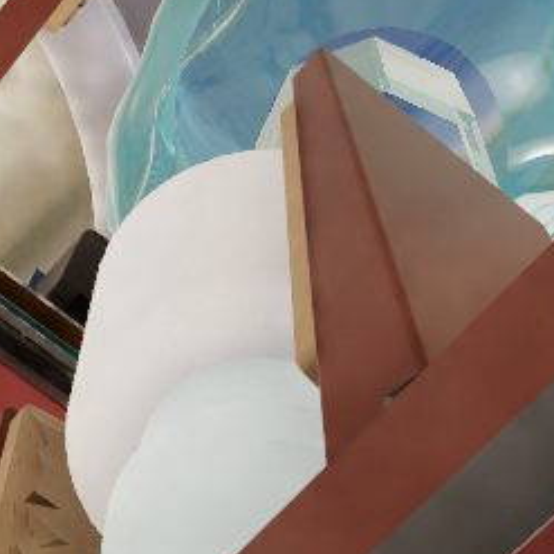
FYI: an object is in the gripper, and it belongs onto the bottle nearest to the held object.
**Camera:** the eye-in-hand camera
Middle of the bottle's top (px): [378, 201]
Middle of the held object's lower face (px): [274, 320]
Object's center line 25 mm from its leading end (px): [275, 485]
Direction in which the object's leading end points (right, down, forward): [0.01, -0.47, 0.88]
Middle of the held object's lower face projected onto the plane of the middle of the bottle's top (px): [275, 217]
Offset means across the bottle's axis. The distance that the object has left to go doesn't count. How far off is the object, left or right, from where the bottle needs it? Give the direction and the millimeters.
10.6 mm left
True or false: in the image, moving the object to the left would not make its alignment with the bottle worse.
False
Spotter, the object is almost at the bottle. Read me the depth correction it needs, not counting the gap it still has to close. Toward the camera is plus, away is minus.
+0.7 mm
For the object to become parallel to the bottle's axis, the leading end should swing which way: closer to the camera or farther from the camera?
Farther
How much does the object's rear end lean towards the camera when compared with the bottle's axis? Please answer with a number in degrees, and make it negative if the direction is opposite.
-5.4
